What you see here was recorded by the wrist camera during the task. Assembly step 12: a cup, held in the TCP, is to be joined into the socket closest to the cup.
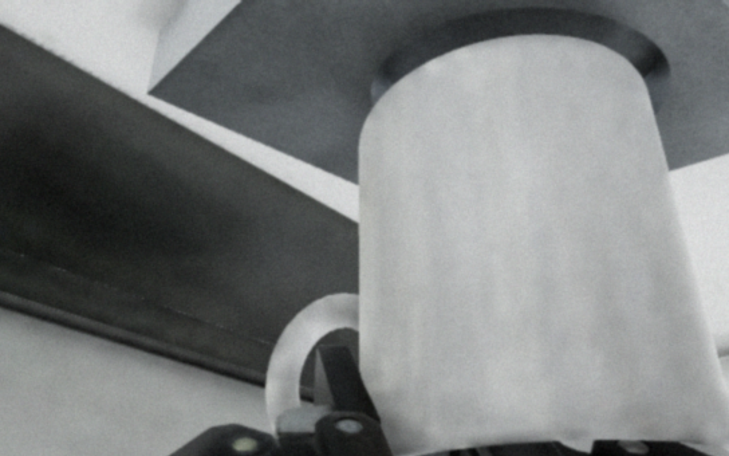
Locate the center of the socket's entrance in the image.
[511, 99]
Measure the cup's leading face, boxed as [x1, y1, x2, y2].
[365, 29, 635, 185]
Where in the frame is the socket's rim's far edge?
[504, 164]
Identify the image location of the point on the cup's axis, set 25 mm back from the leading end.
[505, 214]
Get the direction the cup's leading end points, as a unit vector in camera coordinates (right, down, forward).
[0.01, -0.94, 0.35]
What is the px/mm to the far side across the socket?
2.3
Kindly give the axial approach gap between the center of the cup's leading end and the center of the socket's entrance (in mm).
8.2
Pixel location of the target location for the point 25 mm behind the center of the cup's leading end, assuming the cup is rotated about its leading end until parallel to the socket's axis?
[485, 219]
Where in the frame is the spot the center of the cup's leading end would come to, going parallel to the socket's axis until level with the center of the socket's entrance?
[496, 89]
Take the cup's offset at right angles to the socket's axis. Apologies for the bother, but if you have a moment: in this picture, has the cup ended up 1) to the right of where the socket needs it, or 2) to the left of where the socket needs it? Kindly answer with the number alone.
2
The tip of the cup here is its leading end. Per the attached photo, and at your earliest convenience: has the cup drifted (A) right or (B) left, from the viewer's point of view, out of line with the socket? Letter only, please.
B
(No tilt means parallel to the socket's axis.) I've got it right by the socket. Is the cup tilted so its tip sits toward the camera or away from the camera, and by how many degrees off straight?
Tip away from the camera, 4°
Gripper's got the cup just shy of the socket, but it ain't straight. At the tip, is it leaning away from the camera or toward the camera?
Away
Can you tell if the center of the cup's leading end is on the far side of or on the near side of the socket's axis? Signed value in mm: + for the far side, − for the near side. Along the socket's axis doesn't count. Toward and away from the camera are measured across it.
-4.8
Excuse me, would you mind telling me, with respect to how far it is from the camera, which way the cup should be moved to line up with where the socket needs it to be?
Farther from the camera
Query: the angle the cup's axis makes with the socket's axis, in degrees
10
